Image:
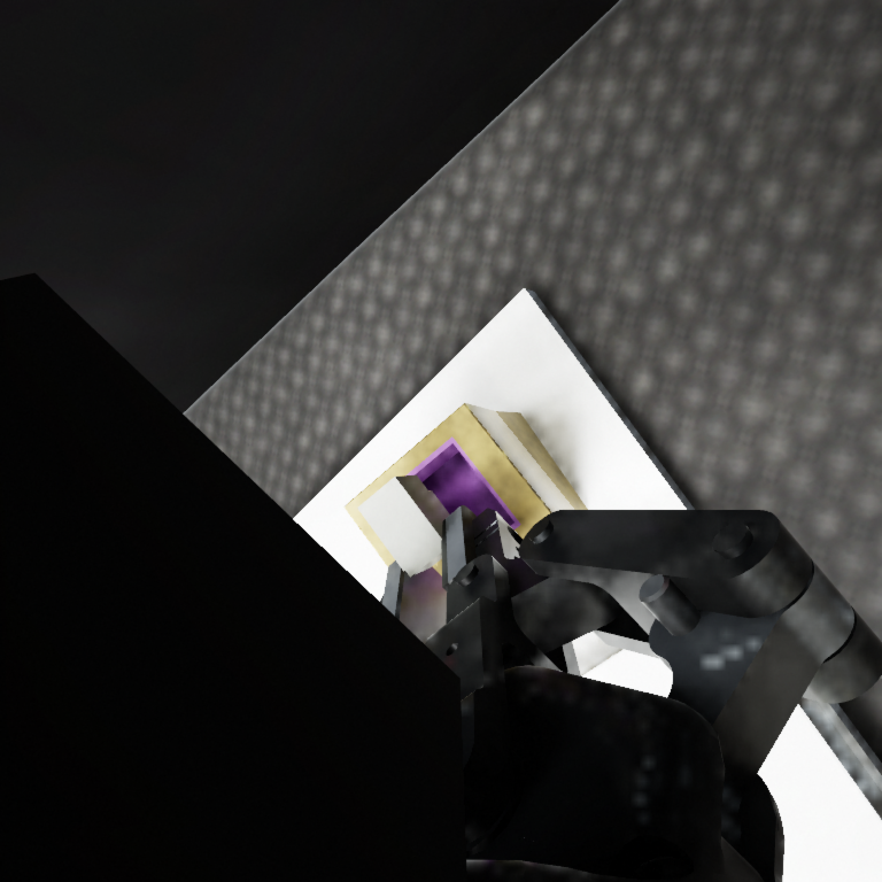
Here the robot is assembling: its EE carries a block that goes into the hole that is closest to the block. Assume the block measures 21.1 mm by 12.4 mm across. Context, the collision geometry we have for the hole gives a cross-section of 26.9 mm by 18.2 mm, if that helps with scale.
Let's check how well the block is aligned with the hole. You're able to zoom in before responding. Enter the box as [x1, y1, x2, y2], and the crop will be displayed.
[330, 380, 590, 640]
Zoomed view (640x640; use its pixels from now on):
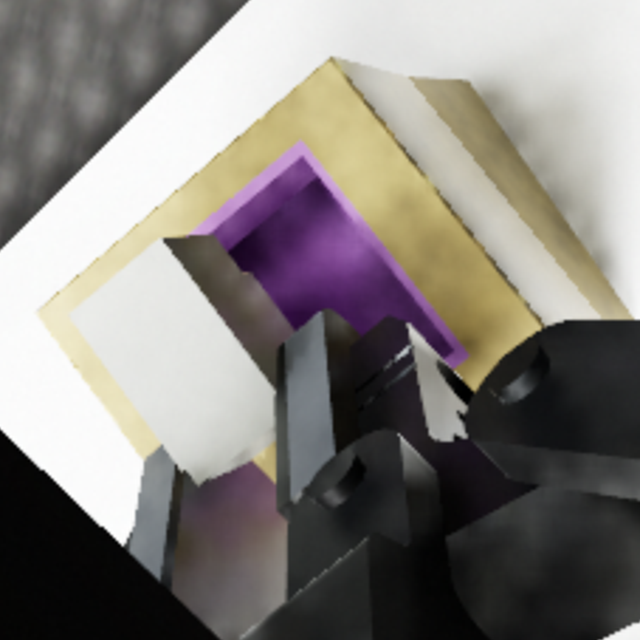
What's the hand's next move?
Move the block 2.6 mm up in the image and 7.0 mm toward the camera. Then push it straight in.
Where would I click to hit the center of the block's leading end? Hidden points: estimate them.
(257, 340)
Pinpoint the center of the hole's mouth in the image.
(314, 303)
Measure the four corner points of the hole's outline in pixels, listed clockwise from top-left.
(179, 258), (301, 154), (454, 350), (326, 454)
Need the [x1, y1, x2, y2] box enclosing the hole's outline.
[179, 154, 454, 454]
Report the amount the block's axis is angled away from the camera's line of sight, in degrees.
18 degrees
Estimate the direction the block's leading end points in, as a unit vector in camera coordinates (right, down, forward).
[0.29, 0.01, 0.96]
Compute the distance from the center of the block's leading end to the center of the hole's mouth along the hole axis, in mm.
0.7 mm
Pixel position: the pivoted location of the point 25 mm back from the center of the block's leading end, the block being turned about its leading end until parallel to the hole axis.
(180, 358)
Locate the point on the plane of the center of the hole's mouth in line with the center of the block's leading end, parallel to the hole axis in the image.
(259, 339)
